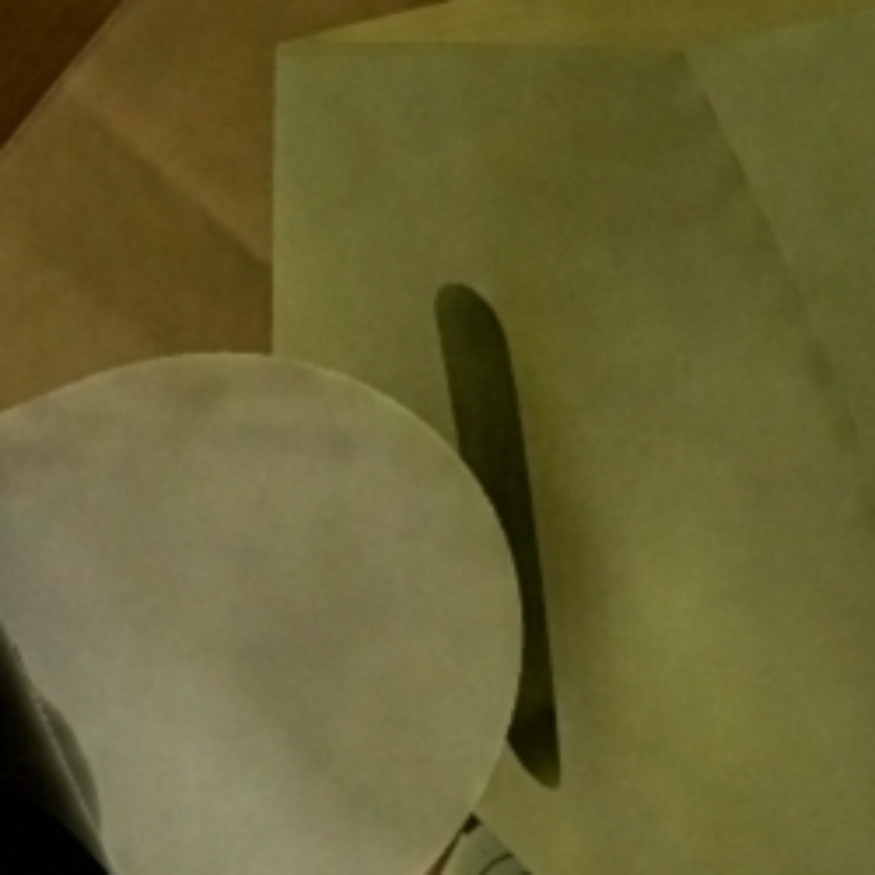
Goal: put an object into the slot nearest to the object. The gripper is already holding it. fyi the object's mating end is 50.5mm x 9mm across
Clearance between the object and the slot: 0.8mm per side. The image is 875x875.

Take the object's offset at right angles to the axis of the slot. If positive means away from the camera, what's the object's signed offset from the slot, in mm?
-10.7 mm
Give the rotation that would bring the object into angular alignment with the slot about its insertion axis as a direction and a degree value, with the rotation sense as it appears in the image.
clockwise 4 deg
